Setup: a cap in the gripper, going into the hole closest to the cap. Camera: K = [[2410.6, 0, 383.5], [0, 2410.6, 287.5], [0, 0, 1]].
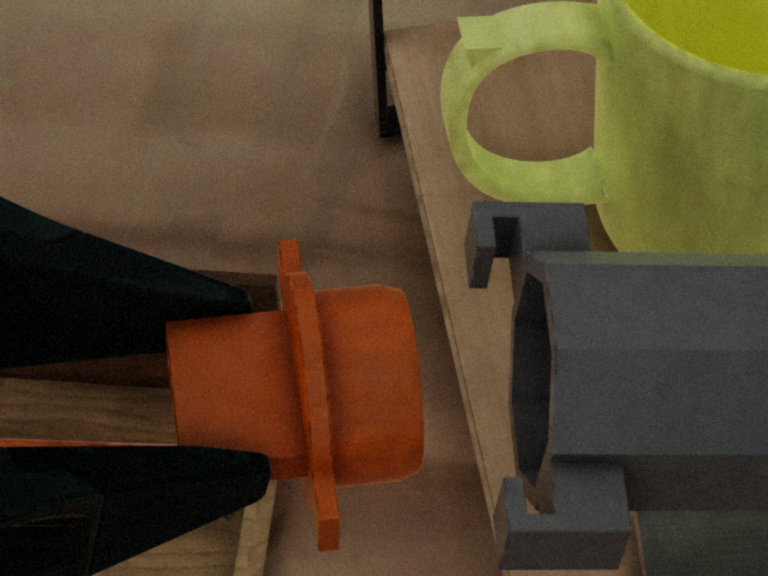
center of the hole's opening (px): (530, 379)
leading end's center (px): (409, 380)
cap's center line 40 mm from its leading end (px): (204, 401)
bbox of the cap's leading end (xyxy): [395, 287, 424, 473]
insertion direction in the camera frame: [0.99, 0.01, 0.12]
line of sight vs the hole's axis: 79 deg
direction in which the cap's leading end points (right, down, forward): [0.99, -0.10, 0.11]
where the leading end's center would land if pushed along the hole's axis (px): (530, 381)
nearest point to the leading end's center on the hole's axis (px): (409, 378)
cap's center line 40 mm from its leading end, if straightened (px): (203, 378)

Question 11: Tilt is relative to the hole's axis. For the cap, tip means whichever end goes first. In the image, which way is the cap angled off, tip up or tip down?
Tip up

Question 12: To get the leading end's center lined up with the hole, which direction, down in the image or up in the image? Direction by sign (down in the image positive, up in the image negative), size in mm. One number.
-0.5

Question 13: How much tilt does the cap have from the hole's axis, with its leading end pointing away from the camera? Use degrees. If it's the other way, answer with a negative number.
-1

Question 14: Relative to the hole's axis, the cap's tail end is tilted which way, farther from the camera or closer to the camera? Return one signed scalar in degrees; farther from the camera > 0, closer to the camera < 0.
+1
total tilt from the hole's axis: 6 deg
